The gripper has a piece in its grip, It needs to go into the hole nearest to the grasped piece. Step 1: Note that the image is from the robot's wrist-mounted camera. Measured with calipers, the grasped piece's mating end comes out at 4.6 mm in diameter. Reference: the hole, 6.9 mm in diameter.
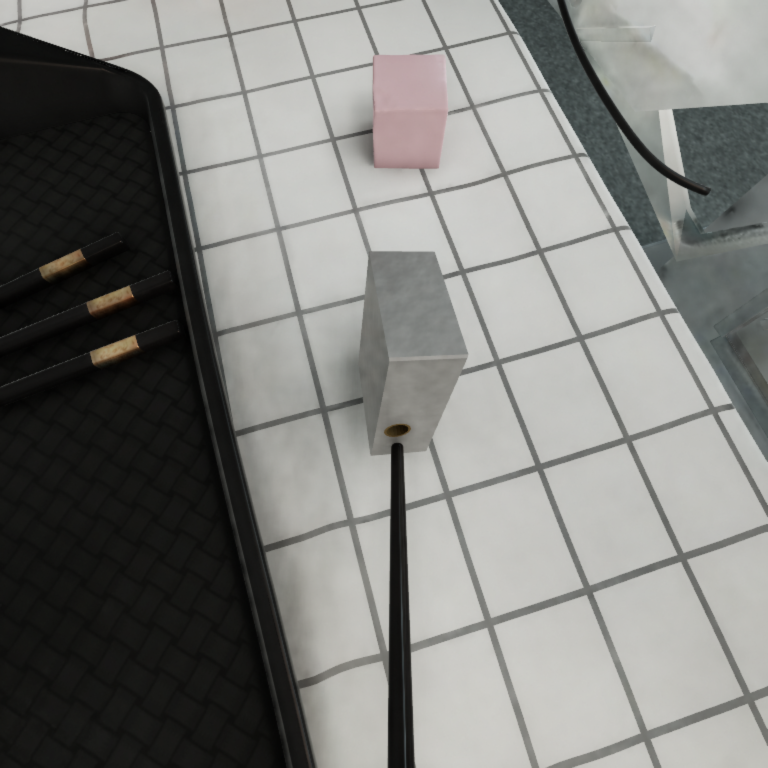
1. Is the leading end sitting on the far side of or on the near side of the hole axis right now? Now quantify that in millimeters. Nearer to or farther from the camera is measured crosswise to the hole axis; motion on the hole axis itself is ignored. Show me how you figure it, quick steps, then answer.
Leading end at [397, 444], hole at [397, 430]
Gap along the axis ≈ 0.4 mm
Pushed straight in, it lands at [397, 443]
Its miss has a component of 12.8 px to the far side
Scale that way ≈ 1.4 px/mm
Offset = 12.8 / 1.4 = 9.1 mm
Answer: Far side, 9.1 mm

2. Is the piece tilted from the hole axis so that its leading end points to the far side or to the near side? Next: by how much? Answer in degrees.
Far side, 5°

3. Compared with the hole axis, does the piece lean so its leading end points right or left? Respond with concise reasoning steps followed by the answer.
Leading end at [397, 444]
50 mm back along its center line: [399, 618]
If it were straight, that would be at [427, 618]
The difference has a component of 27.5 px left
At about 3.91 px/mm, that's 27.5 / 3.91 = 7.0 mm
Its back end leans asin(7.0 / 50) = 8° that way, so its leading end points right
Answer: Right

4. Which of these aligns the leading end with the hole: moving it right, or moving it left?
Right

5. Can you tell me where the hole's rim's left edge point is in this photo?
[386, 432]

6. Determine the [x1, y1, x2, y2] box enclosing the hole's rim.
[386, 424, 408, 435]

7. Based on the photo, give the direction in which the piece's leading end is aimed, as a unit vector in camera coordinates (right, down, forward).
[0.01, -0.79, 0.62]

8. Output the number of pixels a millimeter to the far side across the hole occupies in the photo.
1.5

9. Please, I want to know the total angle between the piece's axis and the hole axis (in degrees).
9°
